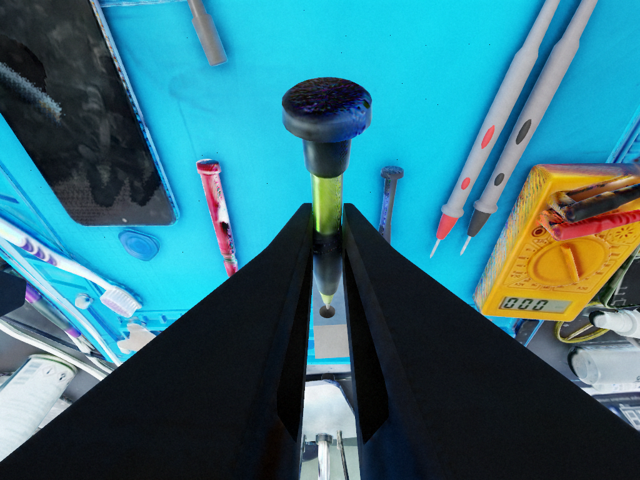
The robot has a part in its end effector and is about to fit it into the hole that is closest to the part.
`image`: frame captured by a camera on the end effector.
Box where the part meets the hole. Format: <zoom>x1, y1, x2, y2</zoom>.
<zoom>280, 230, 380, 330</zoom>
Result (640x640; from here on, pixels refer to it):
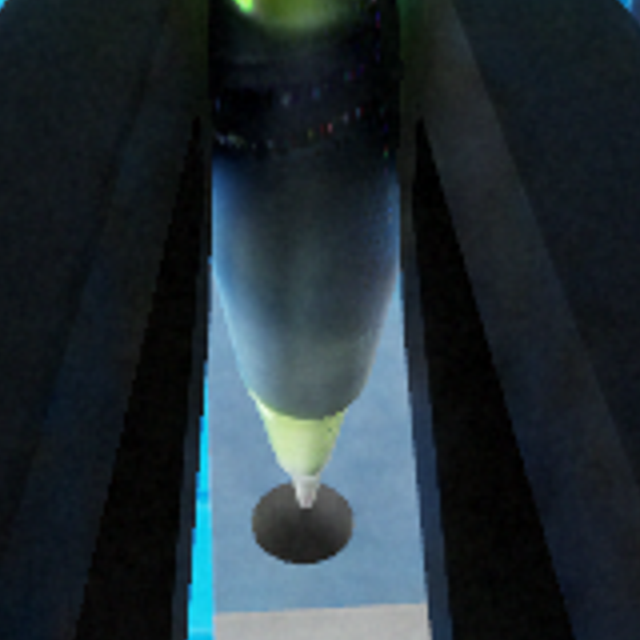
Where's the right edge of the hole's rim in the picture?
(355, 521)
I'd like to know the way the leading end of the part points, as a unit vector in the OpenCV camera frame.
[0.03, 0.58, 0.81]
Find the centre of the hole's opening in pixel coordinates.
(302, 521)
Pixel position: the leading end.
(306, 501)
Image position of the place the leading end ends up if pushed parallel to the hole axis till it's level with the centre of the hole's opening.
(306, 525)
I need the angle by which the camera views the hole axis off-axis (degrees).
40 degrees
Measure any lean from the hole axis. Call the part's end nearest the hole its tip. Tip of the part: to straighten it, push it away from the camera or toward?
Toward
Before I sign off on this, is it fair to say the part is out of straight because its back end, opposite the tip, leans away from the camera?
No
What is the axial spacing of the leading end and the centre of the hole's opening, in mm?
3.1 mm
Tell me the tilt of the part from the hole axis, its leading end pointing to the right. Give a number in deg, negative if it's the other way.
0
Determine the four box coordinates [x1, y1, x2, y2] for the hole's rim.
[251, 480, 354, 565]
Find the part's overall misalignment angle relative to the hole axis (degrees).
20 degrees
